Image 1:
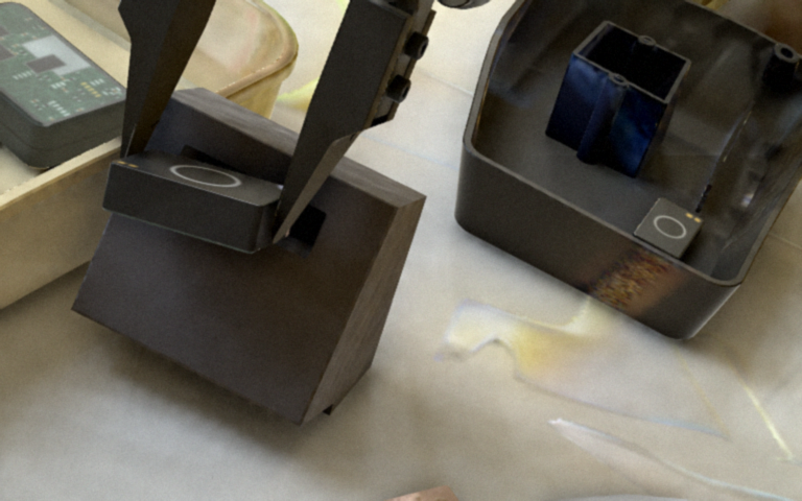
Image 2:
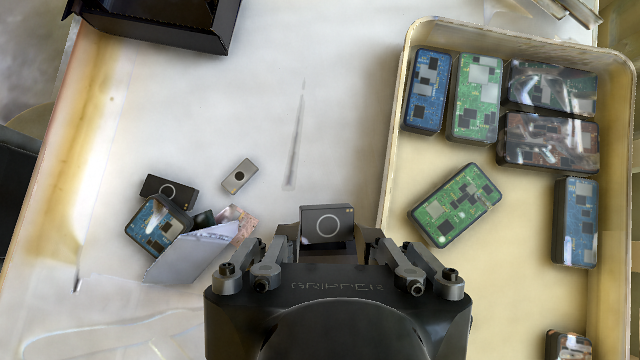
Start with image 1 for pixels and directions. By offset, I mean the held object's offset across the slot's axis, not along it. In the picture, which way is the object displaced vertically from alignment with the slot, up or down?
Up
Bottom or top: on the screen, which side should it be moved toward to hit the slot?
bottom
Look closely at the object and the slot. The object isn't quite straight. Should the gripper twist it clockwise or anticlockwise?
clockwise
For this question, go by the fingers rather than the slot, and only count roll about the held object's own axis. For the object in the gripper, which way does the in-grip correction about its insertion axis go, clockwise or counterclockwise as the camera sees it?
clockwise
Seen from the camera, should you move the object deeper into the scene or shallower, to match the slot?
Shallower
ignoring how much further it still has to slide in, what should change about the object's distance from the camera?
make it closer
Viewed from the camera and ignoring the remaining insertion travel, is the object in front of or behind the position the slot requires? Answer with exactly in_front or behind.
behind
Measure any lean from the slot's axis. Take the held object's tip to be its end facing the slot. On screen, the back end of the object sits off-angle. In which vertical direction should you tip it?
Up
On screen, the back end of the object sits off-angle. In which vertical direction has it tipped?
Down
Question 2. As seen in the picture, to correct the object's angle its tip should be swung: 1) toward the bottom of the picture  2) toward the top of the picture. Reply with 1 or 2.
1
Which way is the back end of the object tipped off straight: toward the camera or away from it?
The back end is tipped away from the camera.
